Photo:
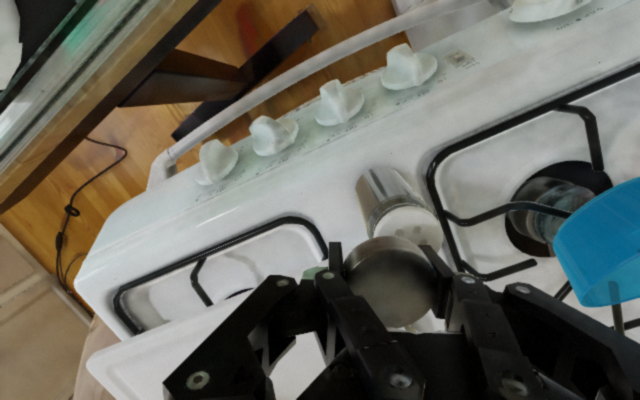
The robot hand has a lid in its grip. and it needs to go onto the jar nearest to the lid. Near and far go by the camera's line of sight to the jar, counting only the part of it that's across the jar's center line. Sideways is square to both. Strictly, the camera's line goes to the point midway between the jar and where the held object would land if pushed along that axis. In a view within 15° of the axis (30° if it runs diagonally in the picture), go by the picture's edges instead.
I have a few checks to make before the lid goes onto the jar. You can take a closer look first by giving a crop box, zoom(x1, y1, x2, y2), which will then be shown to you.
zoom(250, 180, 450, 380)
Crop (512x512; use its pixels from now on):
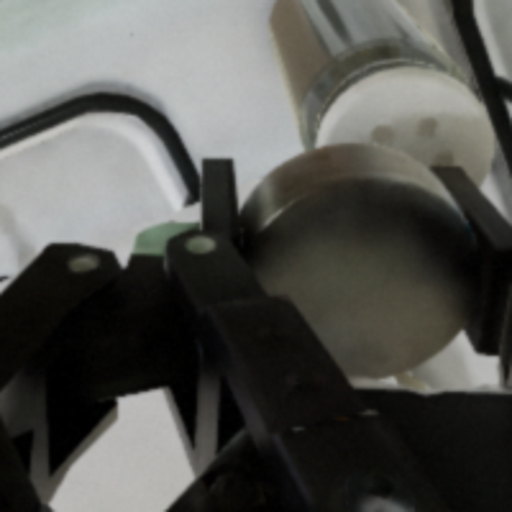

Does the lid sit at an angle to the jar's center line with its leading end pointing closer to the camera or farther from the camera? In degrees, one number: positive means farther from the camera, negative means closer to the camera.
1
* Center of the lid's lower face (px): [344, 242]
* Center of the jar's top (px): [407, 157]
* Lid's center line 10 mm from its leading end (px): [355, 273]
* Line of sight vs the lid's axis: 35°
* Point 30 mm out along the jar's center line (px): [451, 235]
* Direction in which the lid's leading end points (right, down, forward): [0.01, -0.33, 0.95]
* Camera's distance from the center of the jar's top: 17.8 cm
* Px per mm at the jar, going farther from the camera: 3.9
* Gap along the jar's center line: 25.1 mm
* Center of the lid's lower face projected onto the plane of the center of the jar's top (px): [322, 177]
